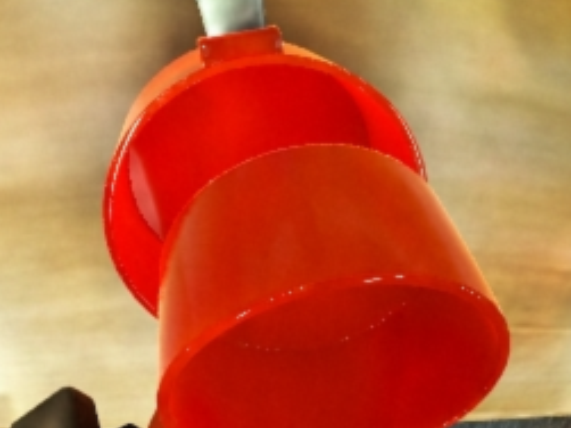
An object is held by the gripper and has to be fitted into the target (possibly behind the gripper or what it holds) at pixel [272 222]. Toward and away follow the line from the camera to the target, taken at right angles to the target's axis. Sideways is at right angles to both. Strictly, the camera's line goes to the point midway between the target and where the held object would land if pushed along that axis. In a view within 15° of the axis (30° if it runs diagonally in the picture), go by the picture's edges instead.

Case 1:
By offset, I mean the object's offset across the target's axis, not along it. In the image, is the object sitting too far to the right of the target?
Yes

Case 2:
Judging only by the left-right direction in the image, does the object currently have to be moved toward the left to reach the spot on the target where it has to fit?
Yes

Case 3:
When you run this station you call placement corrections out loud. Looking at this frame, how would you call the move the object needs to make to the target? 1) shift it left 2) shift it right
1

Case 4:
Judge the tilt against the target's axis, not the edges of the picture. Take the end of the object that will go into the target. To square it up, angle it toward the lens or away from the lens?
Away from the lens

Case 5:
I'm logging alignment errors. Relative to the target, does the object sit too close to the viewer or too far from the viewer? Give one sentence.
It sits too far from the viewer.
